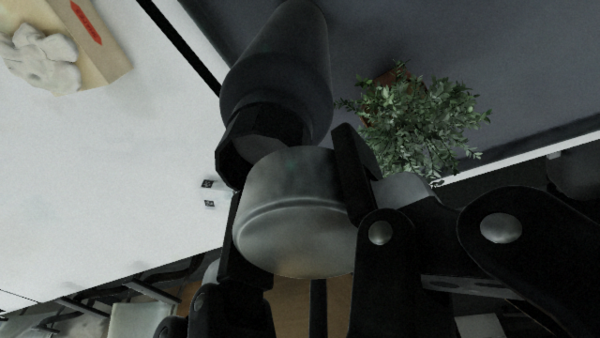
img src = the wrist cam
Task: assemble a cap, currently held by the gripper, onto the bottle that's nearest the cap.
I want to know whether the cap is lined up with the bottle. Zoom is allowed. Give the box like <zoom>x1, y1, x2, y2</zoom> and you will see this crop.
<zoom>210, 0, 530, 320</zoom>
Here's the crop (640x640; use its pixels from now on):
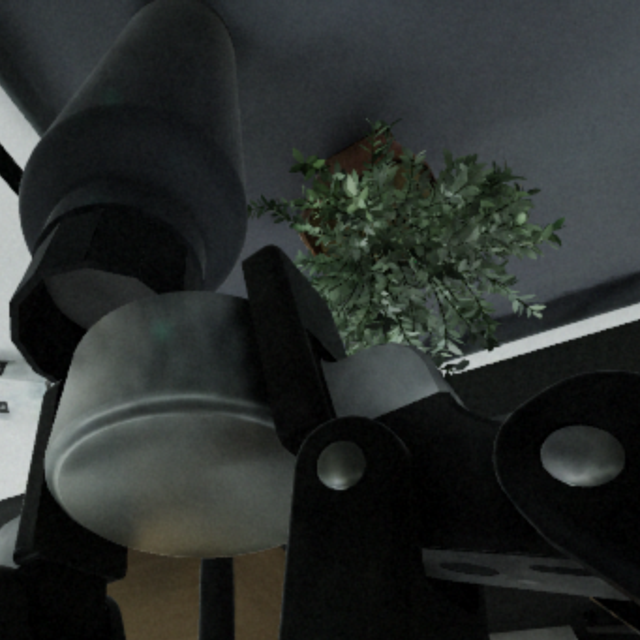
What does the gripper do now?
Shift the cap 21.6 mm left and 6.7 mm away from the camera. Then slide it straight on.
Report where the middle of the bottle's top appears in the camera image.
[102, 339]
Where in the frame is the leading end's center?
[195, 389]
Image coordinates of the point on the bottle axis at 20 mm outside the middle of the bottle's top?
[83, 406]
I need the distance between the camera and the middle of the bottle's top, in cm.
11.6 cm
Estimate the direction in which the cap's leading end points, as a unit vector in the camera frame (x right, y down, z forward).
[0.05, -0.68, 0.73]
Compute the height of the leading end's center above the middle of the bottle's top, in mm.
16.6 mm
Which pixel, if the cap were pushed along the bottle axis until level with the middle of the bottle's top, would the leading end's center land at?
[198, 334]
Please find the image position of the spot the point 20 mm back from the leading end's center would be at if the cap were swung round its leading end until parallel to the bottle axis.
[189, 475]
